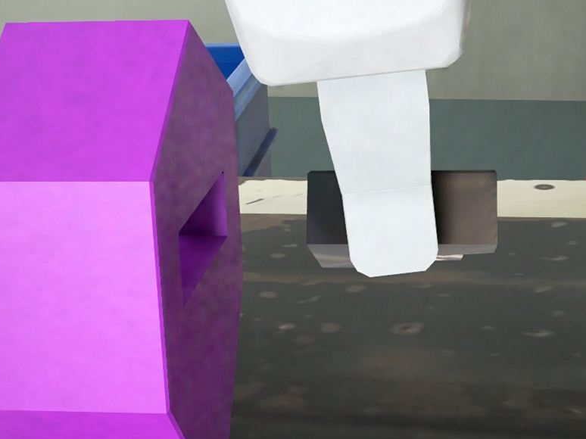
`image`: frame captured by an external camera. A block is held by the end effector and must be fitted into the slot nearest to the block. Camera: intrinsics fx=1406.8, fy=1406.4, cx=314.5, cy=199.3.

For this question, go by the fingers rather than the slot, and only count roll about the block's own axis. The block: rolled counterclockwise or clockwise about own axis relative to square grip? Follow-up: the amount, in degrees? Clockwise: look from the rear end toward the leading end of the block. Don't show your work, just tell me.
clockwise, 20 degrees
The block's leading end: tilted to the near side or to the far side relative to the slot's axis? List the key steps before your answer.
If it were straight, the block would be seen about 82° from end-on
It's seen about 86° from end-on
Its rear end leans 86 - 82 = 4° to the far side, so its leading end points to the near side
Answer: near side
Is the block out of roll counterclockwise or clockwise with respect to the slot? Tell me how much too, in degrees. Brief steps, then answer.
Across its leading end, its midline runs from (314, 256) to (315, 187)
Matched to the slot, that would run from (316, 255) to (314, 188)
So it's rolled about 25° clockwise
Answer: clockwise, 25 degrees
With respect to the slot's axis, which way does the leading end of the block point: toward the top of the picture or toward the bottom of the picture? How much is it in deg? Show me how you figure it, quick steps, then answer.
Leading end at (315, 222)
30 mm back along its center line: (446, 222)
If it were straight, that would be at (445, 222)
The difference has a component of 0.0 px toward the top of the picture
At about 4.38 px/mm, that's 0.0 / 4.38 = 0.0 mm
Its rear end leans asin(0.0 / 30) = 0° that way
Answer: 0 degrees
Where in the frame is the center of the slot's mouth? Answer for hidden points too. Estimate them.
(204, 234)
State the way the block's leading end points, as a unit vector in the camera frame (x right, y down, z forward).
[-1.00, 0.00, 0.08]
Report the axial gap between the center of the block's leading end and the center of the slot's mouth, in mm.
25.7 mm
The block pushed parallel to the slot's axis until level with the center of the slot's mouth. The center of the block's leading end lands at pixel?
(206, 221)
